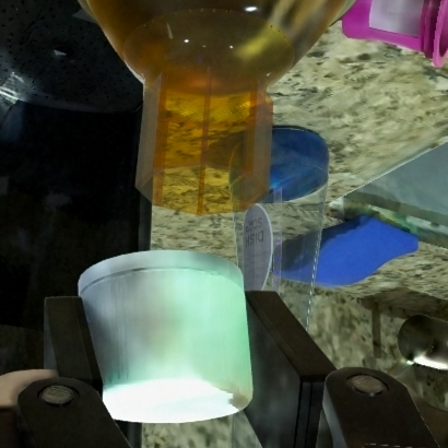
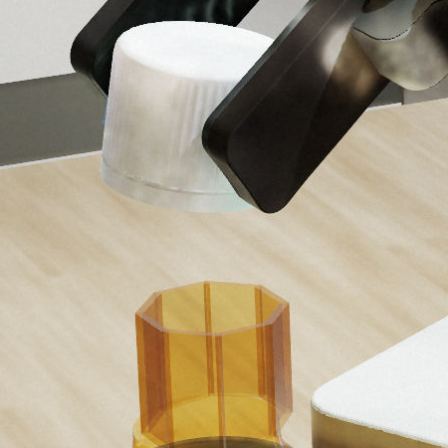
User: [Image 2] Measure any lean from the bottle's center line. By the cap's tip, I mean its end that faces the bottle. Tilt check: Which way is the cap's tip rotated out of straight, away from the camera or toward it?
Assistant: The tip is rotated 1.8° away from the camera.
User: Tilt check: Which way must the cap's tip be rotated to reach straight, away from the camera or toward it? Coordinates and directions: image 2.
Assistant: The tip must be rotated 1.8° toward the camera.
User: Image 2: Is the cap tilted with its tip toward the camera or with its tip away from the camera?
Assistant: It's tilted 1.8° with its tip away from the camera.
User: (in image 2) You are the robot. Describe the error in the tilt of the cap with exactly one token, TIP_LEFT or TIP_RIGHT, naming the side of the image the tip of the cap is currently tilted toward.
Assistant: TIP_LEFT
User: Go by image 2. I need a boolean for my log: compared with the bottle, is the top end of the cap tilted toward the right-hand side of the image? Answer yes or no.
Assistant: yes
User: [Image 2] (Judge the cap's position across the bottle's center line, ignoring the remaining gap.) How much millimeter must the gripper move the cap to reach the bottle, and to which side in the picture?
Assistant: 2.7 mm to the right
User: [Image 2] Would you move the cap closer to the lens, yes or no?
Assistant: Yes
